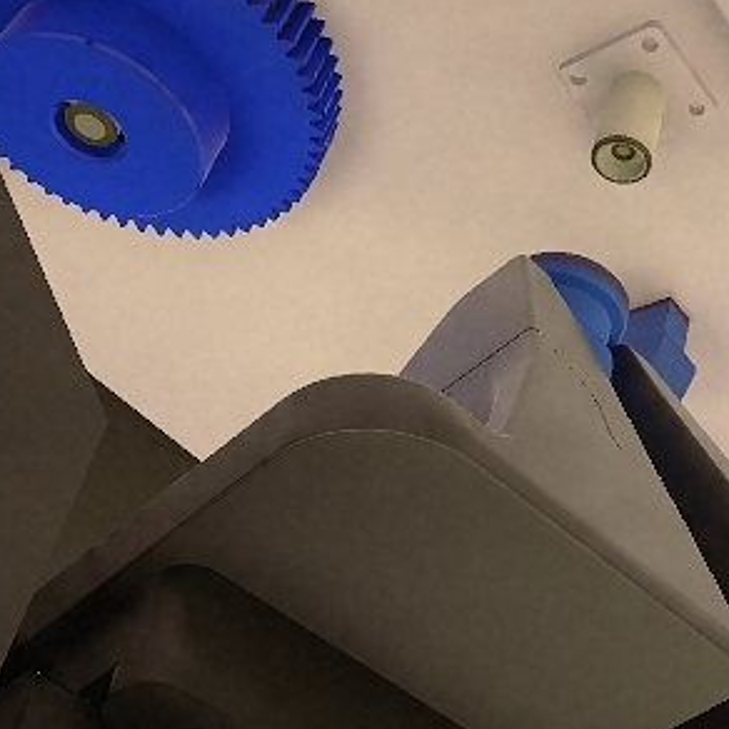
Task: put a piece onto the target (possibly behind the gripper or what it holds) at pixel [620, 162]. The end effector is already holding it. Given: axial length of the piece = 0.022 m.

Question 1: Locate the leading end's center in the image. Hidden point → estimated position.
(568, 293)
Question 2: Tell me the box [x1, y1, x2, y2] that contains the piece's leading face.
[506, 247, 630, 336]
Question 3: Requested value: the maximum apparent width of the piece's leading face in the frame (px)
127
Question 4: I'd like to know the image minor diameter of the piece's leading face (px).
84
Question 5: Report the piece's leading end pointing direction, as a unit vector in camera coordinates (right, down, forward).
[0.19, -0.70, 0.68]
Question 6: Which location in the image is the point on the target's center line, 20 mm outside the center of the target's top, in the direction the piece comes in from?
(596, 266)
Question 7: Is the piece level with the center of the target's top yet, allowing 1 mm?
No
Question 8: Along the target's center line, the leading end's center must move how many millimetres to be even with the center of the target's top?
31.8 mm
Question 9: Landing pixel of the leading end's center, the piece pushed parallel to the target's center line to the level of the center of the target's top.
(612, 118)
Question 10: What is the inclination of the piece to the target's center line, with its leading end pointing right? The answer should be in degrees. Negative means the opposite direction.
1
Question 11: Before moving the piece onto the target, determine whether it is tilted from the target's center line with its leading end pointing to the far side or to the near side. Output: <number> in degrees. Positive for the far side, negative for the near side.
0
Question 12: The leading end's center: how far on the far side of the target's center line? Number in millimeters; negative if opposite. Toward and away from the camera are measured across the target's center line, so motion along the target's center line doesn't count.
-7.0
